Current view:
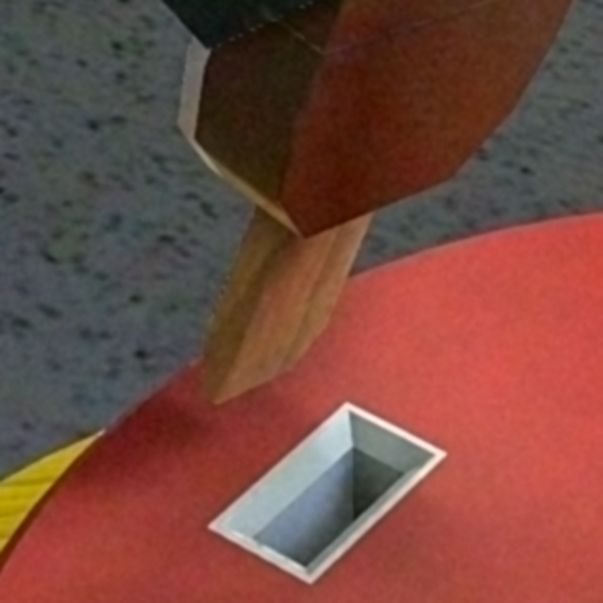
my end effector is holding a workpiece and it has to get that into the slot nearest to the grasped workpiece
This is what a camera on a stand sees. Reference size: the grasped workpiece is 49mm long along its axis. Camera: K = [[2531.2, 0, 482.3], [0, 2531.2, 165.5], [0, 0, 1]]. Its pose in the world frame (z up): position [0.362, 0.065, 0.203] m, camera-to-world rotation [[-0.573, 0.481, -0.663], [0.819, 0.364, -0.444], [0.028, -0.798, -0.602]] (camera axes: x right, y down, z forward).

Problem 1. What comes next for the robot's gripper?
Tilt the workpiece's upper end 20° to the left and 5° nearer to the camera, pivoting on its leading end. Twist it 3° anticlockwise, as seen from its upper end. Move the workpiece 5 mm to the right and 3 mm nearer to the camera. Then push it straight in.
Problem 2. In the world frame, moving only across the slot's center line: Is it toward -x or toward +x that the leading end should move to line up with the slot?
-x
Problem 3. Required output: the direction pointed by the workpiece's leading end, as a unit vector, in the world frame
[0.28, -0.21, -0.94]
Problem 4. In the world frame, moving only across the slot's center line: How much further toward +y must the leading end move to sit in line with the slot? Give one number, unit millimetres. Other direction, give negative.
6
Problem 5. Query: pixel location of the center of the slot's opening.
[329, 489]
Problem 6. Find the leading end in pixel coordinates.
[245, 383]
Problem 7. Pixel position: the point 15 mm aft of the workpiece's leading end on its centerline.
[324, 187]
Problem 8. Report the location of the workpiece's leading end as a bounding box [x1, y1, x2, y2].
[194, 357, 293, 409]
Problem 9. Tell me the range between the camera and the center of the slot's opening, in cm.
15.9 cm
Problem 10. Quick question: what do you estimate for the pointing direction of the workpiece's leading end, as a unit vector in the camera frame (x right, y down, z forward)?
[-0.36, 0.81, 0.47]
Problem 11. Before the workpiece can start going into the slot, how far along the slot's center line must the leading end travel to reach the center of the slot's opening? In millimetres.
6 mm
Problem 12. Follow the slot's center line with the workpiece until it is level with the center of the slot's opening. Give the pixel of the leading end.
[247, 456]
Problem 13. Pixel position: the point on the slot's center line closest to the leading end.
[328, 416]
